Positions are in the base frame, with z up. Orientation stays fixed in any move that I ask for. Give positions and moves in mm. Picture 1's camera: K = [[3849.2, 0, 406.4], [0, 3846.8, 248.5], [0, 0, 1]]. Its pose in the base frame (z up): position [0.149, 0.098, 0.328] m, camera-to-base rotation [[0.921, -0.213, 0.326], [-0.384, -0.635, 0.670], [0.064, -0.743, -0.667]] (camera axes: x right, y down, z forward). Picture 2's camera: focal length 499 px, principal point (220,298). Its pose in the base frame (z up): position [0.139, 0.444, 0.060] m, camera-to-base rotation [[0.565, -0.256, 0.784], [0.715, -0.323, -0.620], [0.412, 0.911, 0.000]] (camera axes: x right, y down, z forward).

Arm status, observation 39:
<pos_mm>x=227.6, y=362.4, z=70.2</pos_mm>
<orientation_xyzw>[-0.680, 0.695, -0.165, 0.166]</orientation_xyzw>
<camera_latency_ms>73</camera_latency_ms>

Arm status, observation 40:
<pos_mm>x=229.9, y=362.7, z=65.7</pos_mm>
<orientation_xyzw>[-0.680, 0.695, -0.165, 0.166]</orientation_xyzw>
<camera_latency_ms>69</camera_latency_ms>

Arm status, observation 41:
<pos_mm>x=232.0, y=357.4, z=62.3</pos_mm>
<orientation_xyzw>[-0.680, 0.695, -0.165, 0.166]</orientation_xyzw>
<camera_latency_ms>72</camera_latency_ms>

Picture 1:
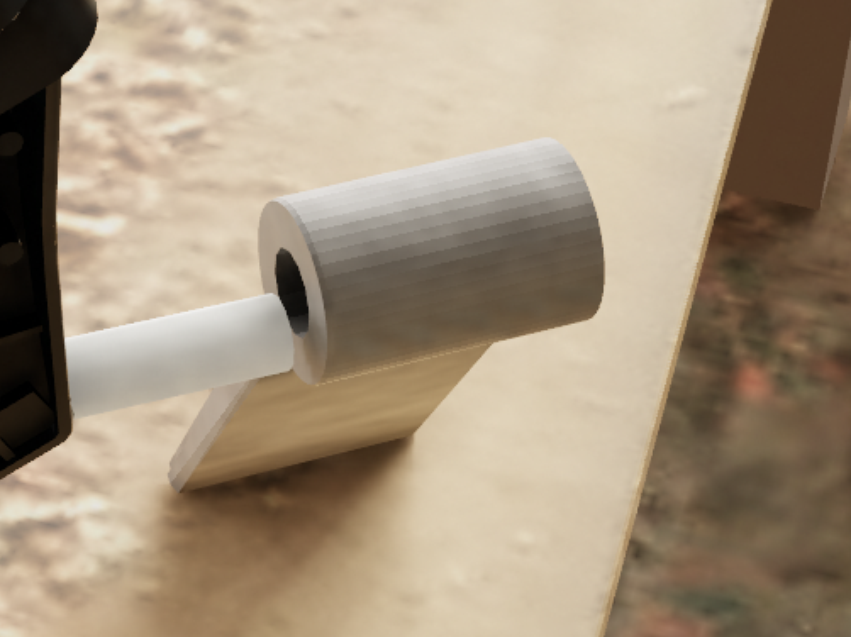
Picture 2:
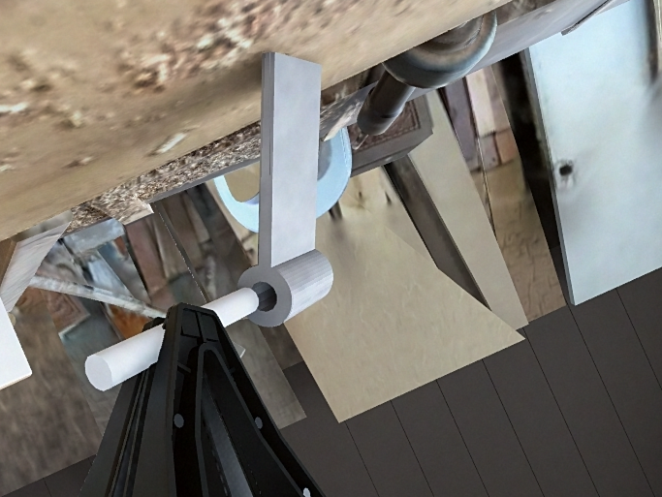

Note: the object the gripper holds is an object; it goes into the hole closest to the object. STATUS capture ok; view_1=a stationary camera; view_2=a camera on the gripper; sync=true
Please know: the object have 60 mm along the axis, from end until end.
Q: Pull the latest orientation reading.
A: [-0.680, 0.695, -0.165, 0.166]
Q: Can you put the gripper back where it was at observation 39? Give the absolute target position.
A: x=227.6, y=362.4, z=70.2
